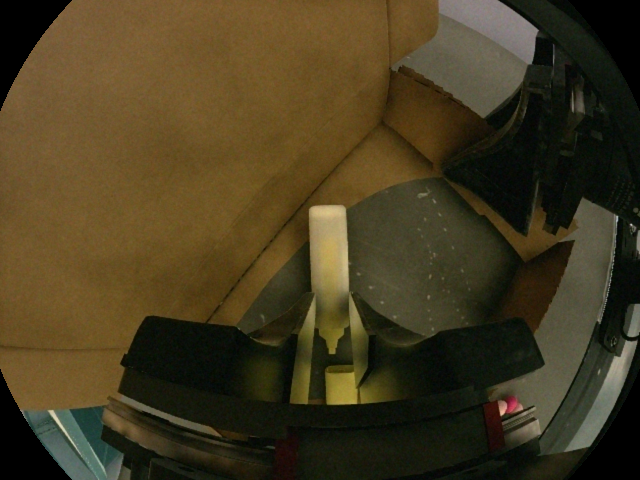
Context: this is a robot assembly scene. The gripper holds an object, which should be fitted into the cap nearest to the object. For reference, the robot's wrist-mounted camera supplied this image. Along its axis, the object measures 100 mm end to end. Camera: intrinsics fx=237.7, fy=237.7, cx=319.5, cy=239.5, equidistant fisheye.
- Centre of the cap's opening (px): [341, 369]
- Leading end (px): [332, 353]
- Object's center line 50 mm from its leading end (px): [330, 285]
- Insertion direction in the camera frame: [0.04, 0.99, -0.14]
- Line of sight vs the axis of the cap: 67 degrees
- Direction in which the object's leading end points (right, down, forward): [0.04, 1.00, 0.06]
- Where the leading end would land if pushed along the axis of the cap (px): [332, 372]
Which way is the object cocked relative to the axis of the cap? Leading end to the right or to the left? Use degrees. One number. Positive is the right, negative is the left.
-1
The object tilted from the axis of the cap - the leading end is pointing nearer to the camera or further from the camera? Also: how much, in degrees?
Further, 11 degrees
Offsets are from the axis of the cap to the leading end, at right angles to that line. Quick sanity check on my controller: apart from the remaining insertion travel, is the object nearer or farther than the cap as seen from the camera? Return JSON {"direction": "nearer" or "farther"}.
{"direction": "nearer"}
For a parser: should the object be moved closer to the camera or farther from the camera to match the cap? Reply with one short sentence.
It should be moved farther from the camera.
